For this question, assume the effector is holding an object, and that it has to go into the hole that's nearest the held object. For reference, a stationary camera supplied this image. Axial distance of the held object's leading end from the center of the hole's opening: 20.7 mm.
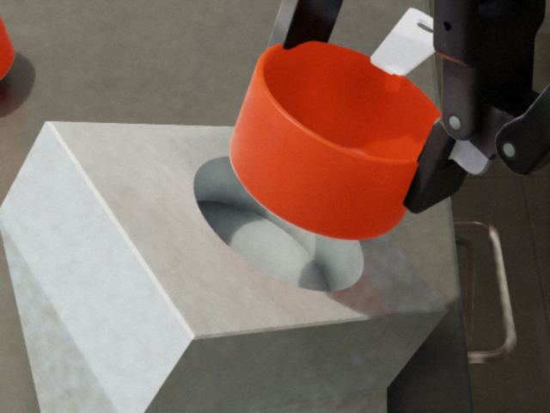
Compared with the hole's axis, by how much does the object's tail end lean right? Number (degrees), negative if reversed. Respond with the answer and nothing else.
-7.3

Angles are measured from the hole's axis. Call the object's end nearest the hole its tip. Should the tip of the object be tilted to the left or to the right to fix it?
The tip should be tilted to the left.

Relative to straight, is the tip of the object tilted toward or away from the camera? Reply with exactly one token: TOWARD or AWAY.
AWAY

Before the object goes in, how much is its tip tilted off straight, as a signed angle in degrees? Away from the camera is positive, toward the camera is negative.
+4.0°

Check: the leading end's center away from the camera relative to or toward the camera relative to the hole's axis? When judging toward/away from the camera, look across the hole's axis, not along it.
toward

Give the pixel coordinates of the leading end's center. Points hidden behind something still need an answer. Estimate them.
(313, 184)

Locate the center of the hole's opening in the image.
(280, 221)

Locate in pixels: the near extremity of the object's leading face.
(286, 226)

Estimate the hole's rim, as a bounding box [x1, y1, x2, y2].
[193, 156, 363, 291]

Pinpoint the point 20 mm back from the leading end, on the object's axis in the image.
(337, 134)

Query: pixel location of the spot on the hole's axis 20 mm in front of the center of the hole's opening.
(310, 176)

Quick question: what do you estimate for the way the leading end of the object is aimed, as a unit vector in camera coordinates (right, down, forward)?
[-0.35, 0.76, 0.55]

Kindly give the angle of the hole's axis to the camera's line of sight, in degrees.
59.9

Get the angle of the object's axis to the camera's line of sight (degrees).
58.2

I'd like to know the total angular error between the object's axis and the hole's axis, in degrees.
8.3
